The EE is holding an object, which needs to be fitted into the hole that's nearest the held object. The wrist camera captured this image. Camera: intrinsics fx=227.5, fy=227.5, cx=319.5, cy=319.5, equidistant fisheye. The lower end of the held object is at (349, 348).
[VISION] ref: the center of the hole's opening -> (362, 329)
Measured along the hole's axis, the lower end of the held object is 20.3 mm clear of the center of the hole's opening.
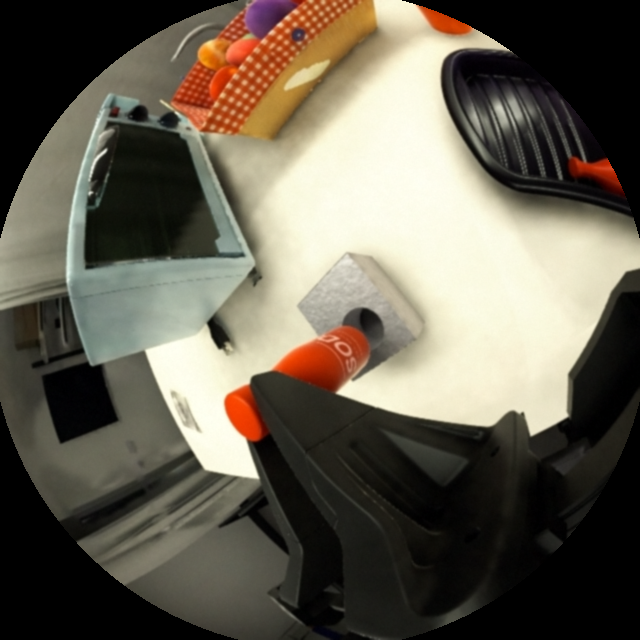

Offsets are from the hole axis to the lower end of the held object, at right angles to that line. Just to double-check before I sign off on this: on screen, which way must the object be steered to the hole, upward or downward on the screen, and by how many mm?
Upward, 6 mm
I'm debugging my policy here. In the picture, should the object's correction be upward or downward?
Upward
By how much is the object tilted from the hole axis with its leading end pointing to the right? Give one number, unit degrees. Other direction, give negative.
0.3
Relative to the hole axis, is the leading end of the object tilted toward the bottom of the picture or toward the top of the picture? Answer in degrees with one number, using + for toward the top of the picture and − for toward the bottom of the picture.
0.5
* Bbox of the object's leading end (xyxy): [328, 325, 370, 369]
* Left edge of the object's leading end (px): (328, 344)
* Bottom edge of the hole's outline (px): (361, 351)
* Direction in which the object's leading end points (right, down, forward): [0.53, -0.20, 0.82]
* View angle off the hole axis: 25.8°
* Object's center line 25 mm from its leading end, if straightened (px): (328, 363)
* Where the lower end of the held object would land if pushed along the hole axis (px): (361, 339)
